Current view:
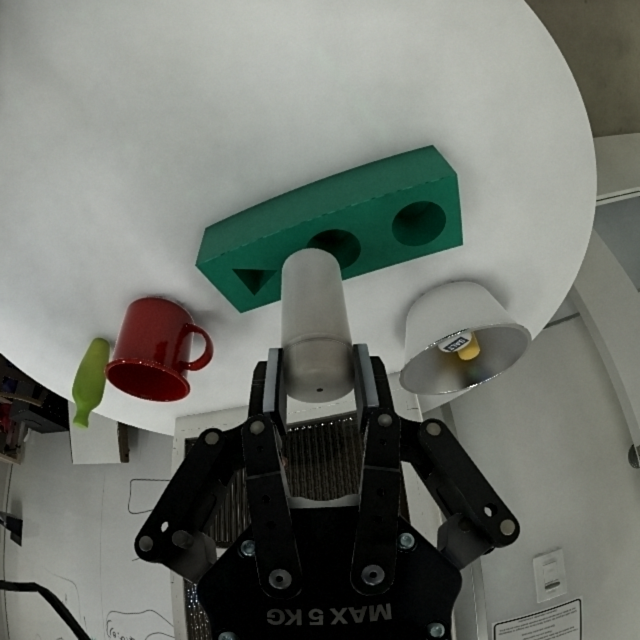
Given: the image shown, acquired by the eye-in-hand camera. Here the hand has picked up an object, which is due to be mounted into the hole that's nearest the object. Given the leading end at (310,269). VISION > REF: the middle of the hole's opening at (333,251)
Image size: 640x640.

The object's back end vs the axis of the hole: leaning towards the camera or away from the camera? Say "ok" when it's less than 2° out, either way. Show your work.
If it were straight, the object would be seen about 45° from end-on
It's seen about 41° from end-on
Its back end leans 45 - 41 = 4° towards the camera, so its leading end points away from the camera
=> Towards

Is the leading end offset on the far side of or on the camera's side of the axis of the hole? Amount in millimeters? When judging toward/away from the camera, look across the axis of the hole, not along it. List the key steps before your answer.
Leading end at (310,269), hole at (333,251)
Gap along the axis ≈ 20.4 mm
Pushed straight in, it lands at (309,248)
Its miss has a component of 5.5 px towards the camera
Scale that way ≈ 1.07 px/mm
Offset = 5.5 / 1.07 = 5.1 mm
=> Camera's side, 5.1 mm

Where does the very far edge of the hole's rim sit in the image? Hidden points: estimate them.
(334,270)

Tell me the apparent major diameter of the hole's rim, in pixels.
56 px

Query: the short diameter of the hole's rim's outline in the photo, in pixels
41 px

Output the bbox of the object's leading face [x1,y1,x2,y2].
[282, 247, 338, 289]

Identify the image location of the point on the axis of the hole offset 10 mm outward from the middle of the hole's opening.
(334,261)

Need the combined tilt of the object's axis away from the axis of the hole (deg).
4°
